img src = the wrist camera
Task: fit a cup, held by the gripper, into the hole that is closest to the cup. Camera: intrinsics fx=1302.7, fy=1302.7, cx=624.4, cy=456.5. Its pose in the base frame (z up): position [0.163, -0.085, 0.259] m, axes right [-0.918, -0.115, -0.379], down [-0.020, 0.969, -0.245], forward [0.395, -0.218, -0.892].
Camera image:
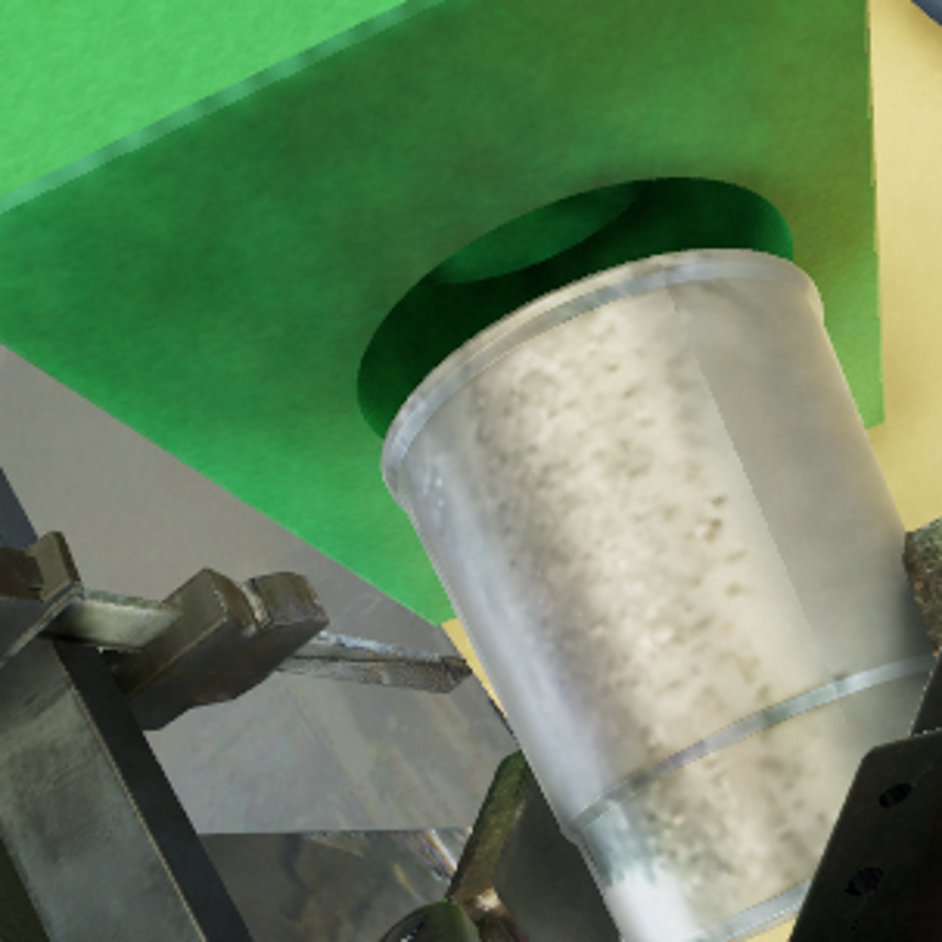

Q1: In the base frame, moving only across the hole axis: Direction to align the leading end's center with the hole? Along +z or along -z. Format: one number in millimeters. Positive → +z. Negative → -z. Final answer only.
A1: -5
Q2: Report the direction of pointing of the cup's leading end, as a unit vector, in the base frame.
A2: [0.52, -0.86, 0.02]
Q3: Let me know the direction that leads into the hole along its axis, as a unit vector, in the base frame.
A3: [0.51, -0.86, 0.00]
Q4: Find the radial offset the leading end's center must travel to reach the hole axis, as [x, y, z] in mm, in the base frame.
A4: [0.6, 0.4, -4.7]
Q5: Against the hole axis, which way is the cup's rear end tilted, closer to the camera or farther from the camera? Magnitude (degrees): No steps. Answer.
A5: Farther, 1°
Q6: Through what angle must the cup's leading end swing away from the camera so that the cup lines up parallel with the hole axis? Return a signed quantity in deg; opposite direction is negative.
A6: 1
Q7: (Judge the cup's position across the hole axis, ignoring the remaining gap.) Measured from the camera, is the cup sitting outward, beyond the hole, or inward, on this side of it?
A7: Inward
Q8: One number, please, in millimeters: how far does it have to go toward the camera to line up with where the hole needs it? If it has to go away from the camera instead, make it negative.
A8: -5 mm
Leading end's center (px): (605, 396)
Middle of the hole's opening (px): (582, 338)
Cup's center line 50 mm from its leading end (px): (757, 729)
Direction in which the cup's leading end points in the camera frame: [-0.38, -0.85, 0.37]
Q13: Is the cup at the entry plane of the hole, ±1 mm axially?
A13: No
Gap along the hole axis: 12 mm
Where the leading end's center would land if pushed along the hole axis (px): (574, 324)
